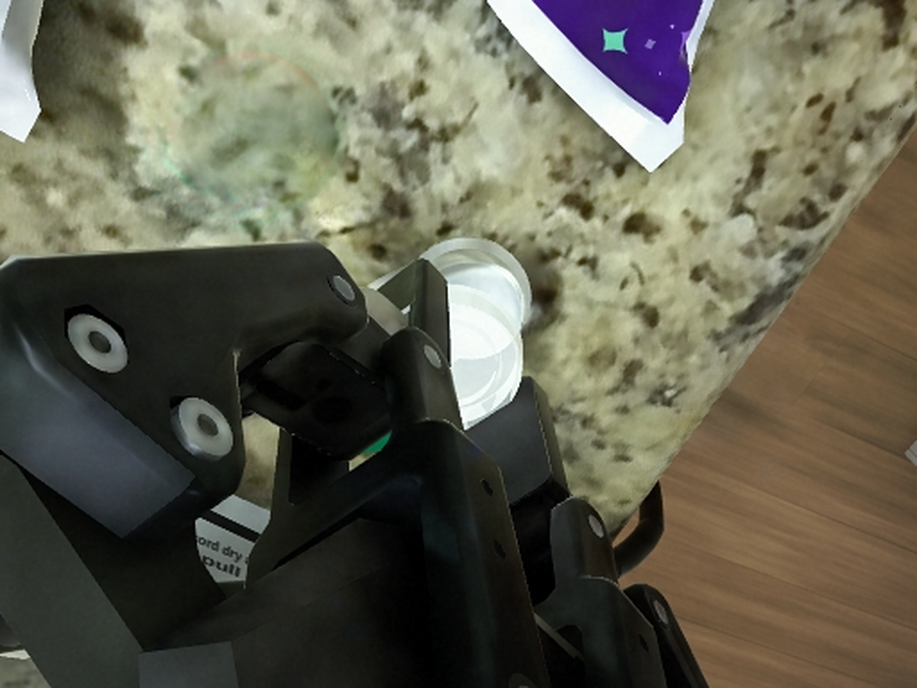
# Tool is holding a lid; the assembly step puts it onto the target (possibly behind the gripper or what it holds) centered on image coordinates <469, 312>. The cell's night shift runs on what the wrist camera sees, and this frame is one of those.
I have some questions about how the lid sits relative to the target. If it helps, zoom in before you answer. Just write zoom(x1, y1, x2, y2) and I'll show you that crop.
zoom(280, 180, 590, 490)
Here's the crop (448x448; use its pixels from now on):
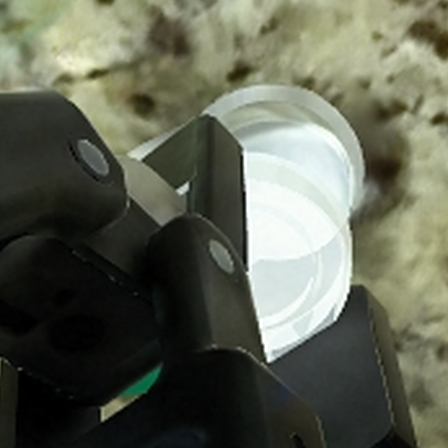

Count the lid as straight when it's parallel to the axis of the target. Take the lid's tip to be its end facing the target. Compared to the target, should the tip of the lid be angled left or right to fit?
Left.

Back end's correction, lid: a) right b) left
a

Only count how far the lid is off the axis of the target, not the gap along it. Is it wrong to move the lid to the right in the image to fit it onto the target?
No

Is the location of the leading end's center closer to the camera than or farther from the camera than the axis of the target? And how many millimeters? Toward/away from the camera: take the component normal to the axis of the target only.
2.2 mm closer

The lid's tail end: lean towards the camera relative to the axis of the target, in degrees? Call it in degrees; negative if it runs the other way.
-2.2
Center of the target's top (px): [274, 192]
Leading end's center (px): [243, 248]
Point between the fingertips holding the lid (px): [246, 247]
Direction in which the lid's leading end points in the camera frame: [0.02, -0.51, 0.86]
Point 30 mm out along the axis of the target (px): [287, 283]

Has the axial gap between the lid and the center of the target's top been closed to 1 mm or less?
No
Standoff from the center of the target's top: 22.3 mm
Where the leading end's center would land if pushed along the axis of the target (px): [238, 184]
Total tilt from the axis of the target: 4.7°
